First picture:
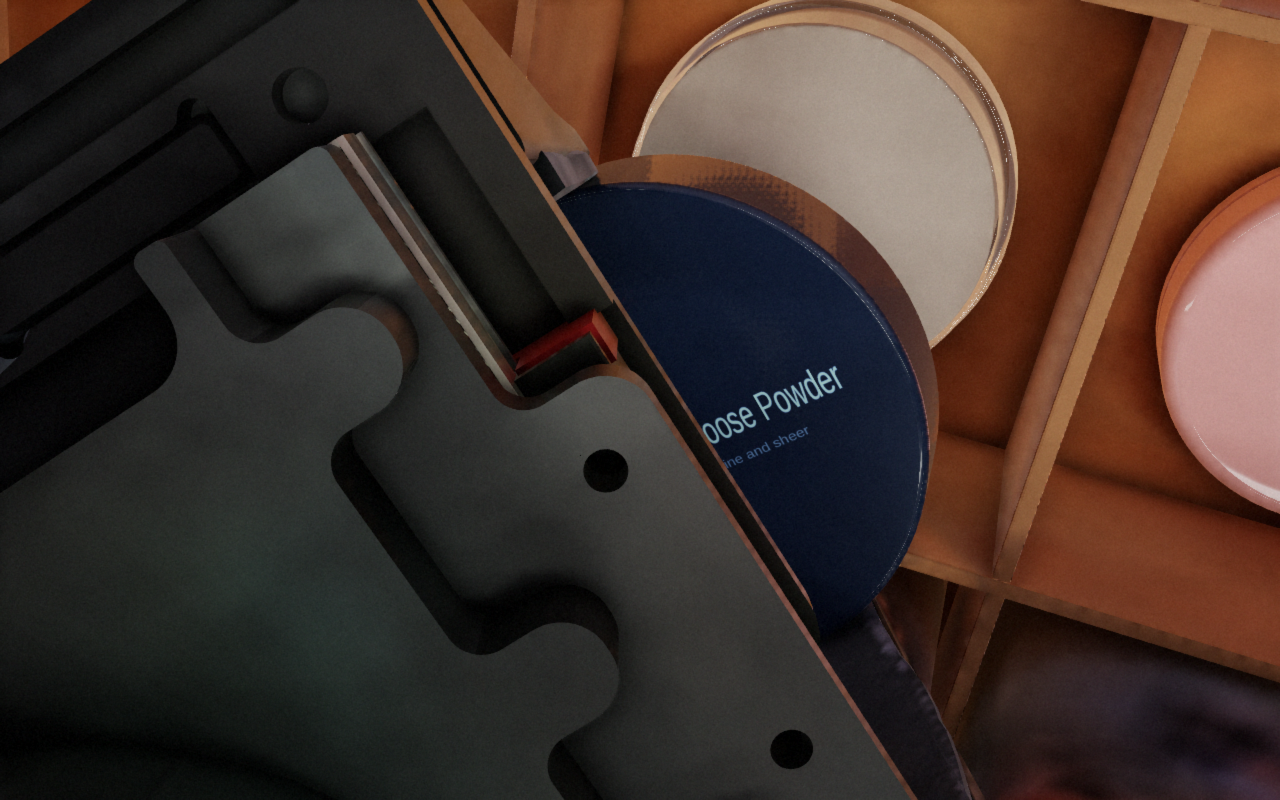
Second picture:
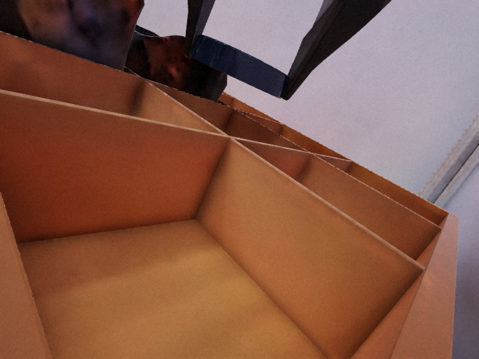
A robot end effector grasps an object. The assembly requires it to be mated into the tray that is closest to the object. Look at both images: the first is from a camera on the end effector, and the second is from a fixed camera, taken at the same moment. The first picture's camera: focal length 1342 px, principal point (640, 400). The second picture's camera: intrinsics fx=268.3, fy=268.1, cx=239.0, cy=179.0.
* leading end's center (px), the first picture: (684, 400)
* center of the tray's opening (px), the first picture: (784, 251)
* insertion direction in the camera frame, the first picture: [0.28, -0.40, 0.87]
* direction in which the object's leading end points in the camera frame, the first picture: [0.28, -0.40, 0.87]
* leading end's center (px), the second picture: (237, 78)
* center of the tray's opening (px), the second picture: (232, 117)
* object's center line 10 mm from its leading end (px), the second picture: (243, 63)
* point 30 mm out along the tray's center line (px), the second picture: (251, 71)
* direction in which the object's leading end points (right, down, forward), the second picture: [-0.40, 0.86, 0.33]
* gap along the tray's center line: 22.7 mm
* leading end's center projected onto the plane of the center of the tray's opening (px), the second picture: (223, 110)
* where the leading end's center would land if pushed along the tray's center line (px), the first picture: (725, 336)
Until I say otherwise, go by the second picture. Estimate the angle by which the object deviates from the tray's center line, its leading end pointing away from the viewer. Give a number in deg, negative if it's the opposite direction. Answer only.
0
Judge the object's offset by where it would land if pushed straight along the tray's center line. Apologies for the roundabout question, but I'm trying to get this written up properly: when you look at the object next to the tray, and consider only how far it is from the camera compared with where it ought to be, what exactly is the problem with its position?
It's too far from the camera
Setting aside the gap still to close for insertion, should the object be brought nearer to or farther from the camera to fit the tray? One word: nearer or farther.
nearer
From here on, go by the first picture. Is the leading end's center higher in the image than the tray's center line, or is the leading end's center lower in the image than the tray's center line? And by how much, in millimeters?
13.6 mm lower
